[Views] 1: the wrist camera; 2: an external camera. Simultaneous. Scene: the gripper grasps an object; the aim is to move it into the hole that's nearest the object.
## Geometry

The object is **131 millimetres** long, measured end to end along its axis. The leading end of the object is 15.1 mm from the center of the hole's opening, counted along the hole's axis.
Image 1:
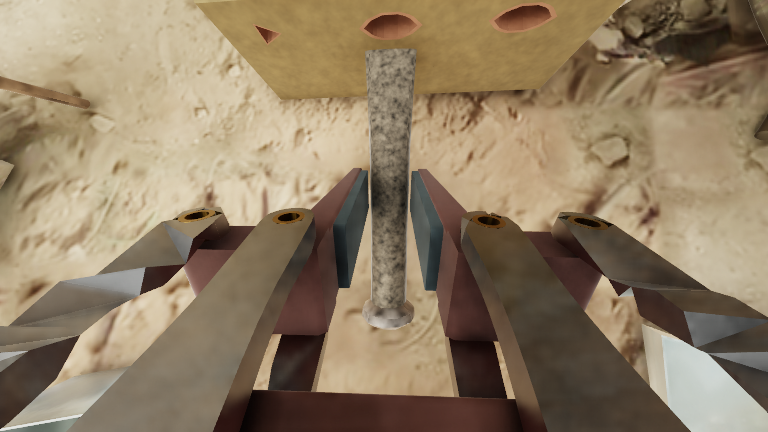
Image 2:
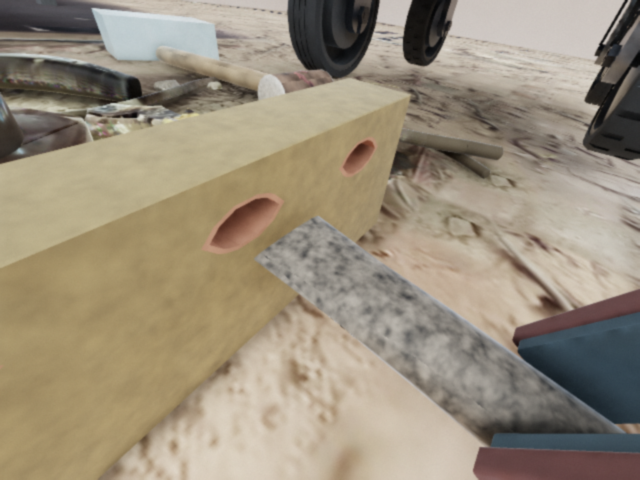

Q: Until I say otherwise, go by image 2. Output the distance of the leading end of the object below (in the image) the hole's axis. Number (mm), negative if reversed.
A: -2.8
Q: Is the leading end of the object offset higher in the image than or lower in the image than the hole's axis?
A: Higher
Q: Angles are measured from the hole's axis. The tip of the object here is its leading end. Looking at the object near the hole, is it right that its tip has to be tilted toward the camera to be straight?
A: No
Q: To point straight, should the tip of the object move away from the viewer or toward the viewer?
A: away
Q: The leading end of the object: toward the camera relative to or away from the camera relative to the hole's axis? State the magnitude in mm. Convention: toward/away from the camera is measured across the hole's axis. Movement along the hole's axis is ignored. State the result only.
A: Toward, 2.9 mm
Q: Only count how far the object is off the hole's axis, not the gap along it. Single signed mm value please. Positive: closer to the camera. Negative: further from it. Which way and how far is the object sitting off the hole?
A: 2.9
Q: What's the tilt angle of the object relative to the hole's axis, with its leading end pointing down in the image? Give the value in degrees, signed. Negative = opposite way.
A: -7
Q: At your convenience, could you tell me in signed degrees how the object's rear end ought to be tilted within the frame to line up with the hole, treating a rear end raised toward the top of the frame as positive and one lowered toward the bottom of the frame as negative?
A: +7°
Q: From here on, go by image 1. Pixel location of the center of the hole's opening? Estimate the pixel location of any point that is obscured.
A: (390, 26)
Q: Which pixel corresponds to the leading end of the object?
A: (390, 49)
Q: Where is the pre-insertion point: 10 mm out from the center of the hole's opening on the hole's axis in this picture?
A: (390, 46)
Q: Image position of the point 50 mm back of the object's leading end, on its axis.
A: (389, 159)
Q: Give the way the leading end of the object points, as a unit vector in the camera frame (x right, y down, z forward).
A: [0.01, -1.00, -0.09]
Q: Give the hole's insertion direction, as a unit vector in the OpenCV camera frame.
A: [0.00, -1.00, 0.07]
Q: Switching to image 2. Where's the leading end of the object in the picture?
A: (288, 234)
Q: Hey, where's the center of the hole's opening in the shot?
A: (247, 222)
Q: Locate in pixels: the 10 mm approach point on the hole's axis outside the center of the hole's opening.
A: (273, 238)
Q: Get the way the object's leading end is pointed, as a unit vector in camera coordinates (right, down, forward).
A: [-0.76, -0.57, 0.32]
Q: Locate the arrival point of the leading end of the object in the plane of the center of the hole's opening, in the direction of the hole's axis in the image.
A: (247, 210)
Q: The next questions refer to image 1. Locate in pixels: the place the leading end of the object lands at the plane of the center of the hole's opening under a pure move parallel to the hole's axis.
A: (390, 19)
